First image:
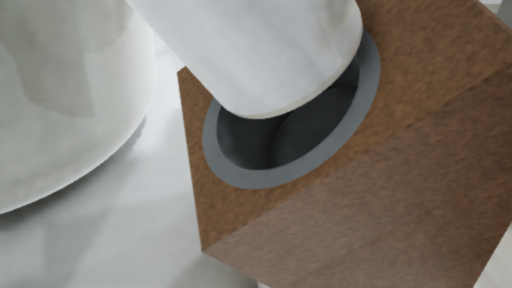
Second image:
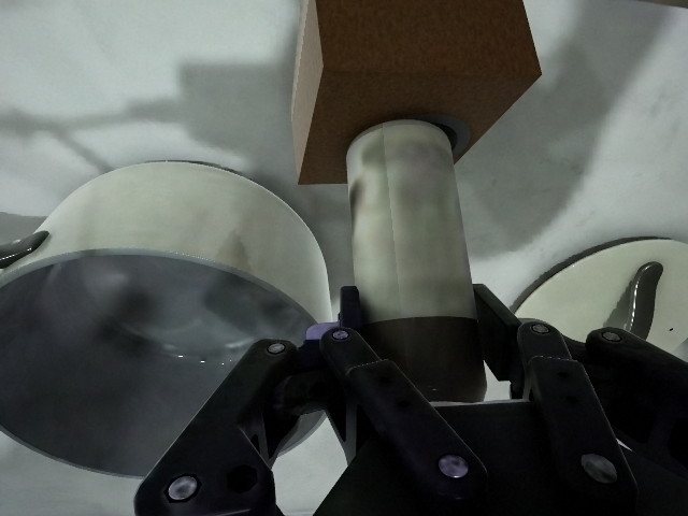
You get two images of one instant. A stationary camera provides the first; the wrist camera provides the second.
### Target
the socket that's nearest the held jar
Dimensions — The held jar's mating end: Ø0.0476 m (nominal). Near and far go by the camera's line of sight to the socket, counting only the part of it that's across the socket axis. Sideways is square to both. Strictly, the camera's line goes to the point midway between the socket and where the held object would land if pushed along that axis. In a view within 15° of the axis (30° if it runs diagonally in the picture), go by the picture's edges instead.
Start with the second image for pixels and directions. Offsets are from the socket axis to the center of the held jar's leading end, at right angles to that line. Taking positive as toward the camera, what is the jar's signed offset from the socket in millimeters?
+9.8 mm
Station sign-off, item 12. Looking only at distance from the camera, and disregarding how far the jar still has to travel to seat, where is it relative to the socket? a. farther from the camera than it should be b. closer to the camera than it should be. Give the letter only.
b
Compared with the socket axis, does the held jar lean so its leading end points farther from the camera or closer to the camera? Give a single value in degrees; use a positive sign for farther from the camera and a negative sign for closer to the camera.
5.3
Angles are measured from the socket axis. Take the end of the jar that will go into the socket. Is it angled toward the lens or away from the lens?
Away from the lens
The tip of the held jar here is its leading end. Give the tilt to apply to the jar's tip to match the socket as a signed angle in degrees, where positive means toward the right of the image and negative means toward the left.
-3.7°
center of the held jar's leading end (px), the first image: (290, 61)
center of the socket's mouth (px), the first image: (281, 97)
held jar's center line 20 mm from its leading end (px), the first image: (254, 10)
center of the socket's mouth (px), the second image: (406, 150)
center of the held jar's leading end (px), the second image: (397, 148)
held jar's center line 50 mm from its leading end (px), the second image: (405, 253)
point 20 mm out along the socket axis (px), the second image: (412, 189)
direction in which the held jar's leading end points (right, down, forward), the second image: [-0.03, -0.95, 0.30]
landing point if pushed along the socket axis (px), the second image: (396, 142)
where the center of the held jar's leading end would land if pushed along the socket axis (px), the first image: (295, 67)
